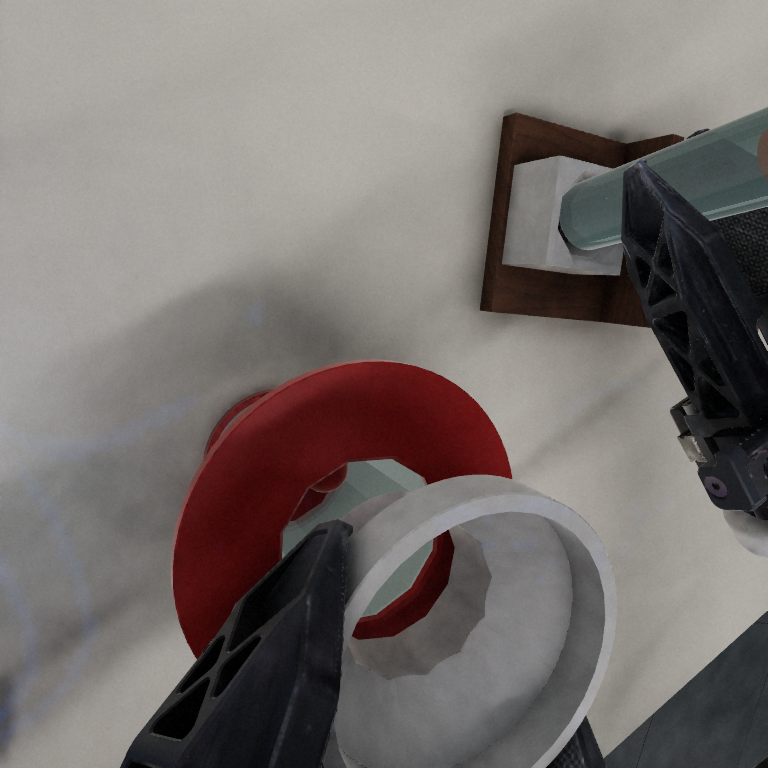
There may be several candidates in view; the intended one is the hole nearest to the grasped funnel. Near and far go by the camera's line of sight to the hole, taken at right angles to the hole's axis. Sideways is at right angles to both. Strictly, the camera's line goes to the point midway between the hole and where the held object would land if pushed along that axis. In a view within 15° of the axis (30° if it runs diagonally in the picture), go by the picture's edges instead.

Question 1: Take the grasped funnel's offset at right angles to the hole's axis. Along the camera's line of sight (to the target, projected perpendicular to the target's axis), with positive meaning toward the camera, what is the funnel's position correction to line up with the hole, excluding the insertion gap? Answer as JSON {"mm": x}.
{"mm": 3.7}
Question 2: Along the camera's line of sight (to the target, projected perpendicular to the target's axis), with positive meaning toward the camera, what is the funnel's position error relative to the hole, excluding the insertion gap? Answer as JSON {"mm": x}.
{"mm": -3.7}
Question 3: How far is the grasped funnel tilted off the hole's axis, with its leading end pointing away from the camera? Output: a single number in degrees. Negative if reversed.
1
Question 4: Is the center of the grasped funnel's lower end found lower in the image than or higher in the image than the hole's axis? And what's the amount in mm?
0.2 mm lower
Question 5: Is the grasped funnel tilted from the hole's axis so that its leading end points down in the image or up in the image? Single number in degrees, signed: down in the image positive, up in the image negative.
-1
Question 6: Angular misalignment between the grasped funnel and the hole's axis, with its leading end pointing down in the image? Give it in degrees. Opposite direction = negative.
-1
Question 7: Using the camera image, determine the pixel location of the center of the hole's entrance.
(366, 545)
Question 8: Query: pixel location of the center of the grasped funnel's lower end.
(388, 568)
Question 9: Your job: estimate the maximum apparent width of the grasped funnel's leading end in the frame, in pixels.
168
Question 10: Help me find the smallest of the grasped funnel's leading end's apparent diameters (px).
133
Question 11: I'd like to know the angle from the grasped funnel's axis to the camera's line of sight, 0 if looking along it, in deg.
37
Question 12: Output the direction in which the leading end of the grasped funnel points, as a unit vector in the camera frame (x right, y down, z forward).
[-0.43, -0.17, 0.89]
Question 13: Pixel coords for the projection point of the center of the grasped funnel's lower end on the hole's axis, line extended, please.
(380, 558)
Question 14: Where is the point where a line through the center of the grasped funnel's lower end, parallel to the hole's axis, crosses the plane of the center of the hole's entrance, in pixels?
(374, 555)
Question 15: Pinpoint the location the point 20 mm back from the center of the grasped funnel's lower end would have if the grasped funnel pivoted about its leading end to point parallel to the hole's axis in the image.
(433, 611)
